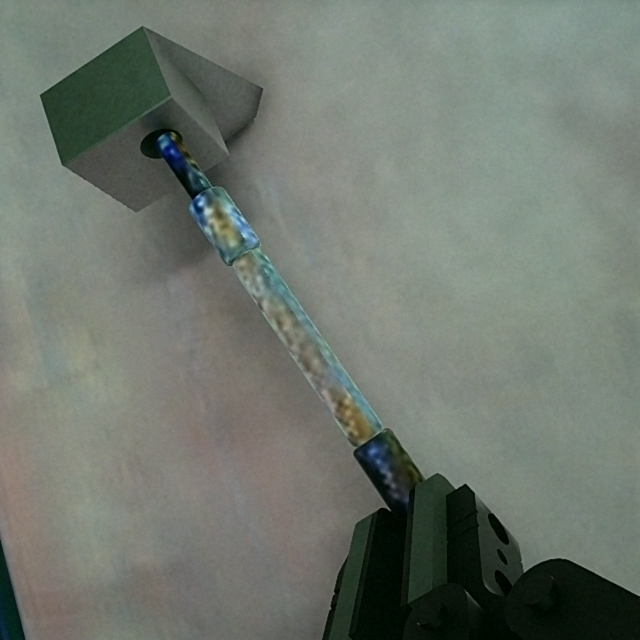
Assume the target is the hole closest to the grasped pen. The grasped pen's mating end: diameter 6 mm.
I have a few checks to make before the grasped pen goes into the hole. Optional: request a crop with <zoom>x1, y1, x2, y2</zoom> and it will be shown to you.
<zoom>70, 60, 250, 240</zoom>
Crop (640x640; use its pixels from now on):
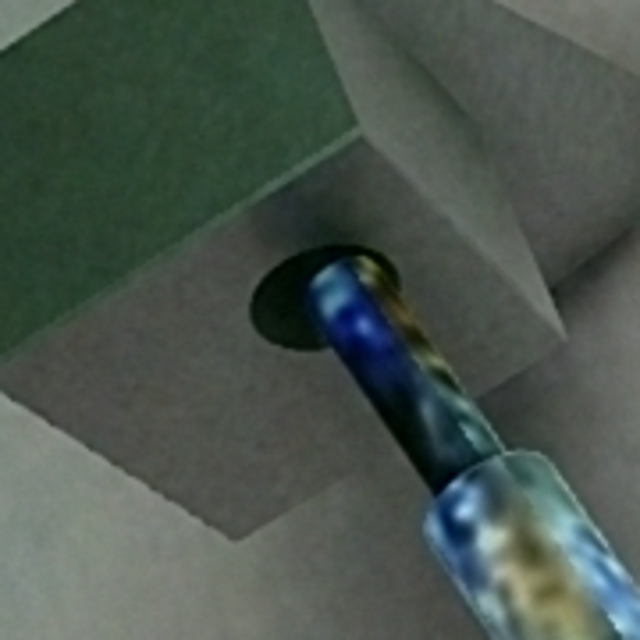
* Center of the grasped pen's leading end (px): (336, 278)
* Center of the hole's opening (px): (325, 299)
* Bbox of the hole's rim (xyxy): [249, 244, 400, 351]
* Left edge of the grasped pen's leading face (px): (299, 299)
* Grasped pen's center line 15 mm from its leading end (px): (449, 443)
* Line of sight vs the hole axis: 51°
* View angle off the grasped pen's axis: 61°
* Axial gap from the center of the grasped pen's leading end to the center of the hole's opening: 1 mm
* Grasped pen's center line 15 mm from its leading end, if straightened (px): (402, 445)
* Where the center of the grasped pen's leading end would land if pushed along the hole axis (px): (331, 266)

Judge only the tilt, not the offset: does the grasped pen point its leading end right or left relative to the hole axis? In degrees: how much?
12° left

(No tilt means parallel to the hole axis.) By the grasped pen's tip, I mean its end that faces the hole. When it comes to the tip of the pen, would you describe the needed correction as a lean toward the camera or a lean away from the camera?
Away

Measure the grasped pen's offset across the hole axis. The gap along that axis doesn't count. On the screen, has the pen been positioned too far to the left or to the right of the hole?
It has been positioned too far to the right.

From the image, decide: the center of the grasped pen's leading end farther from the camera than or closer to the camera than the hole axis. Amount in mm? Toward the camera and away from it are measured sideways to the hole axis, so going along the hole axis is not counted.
3 mm closer

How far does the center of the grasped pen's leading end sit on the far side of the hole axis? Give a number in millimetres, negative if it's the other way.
-3
